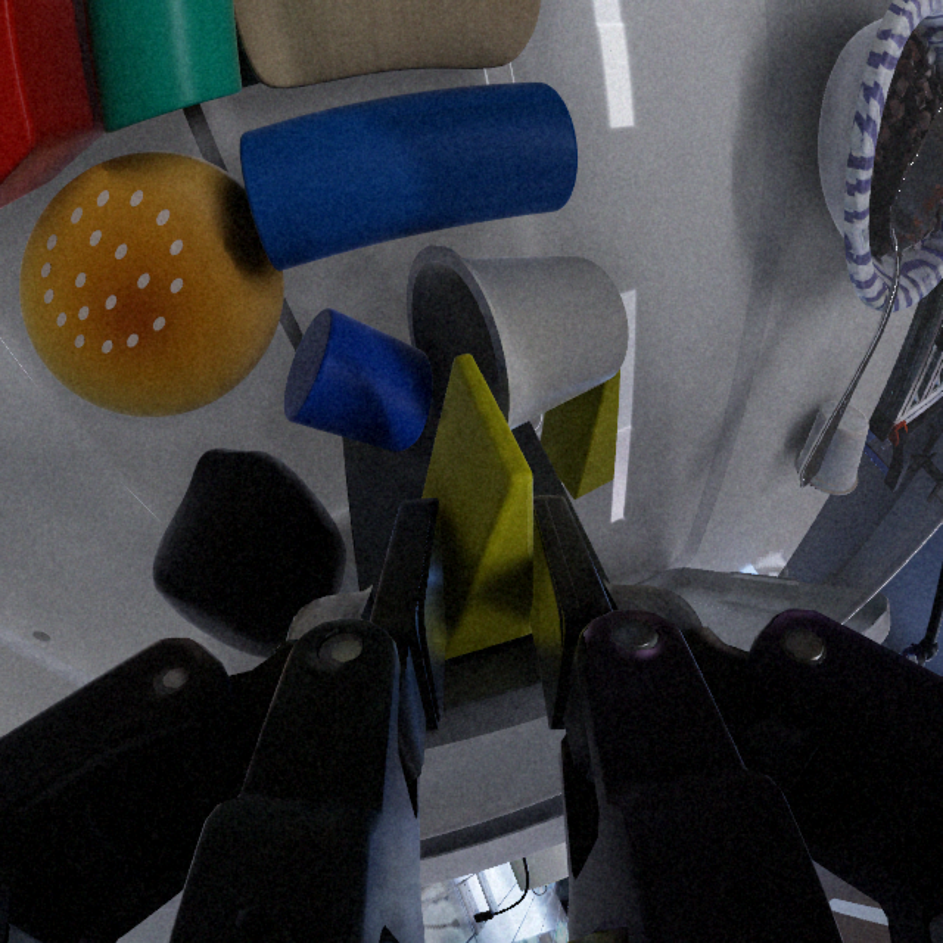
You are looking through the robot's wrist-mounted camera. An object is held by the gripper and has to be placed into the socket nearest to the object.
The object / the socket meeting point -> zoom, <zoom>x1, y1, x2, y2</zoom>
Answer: <zoom>310, 370, 690, 750</zoom>
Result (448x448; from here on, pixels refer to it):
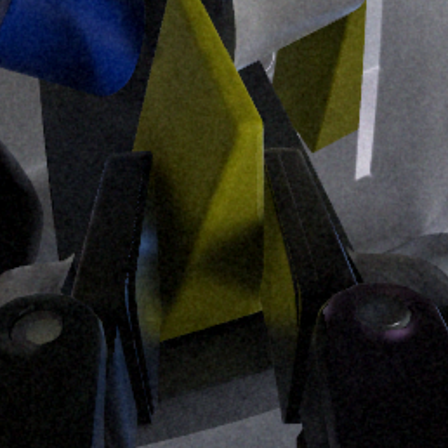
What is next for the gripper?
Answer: Move the object 3 mm right. Then slide it straight in.
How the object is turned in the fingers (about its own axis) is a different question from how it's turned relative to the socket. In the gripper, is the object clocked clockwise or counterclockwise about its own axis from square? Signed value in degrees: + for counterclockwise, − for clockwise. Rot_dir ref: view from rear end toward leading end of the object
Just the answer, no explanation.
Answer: 13
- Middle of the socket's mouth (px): [201, 257]
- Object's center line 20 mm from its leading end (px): [169, 193]
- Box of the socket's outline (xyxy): [129, 176, 284, 350]
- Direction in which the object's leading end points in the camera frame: [0.13, 0.68, 0.73]
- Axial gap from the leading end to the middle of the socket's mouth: 2 mm
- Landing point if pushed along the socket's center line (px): [187, 260]
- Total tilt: 2 deg
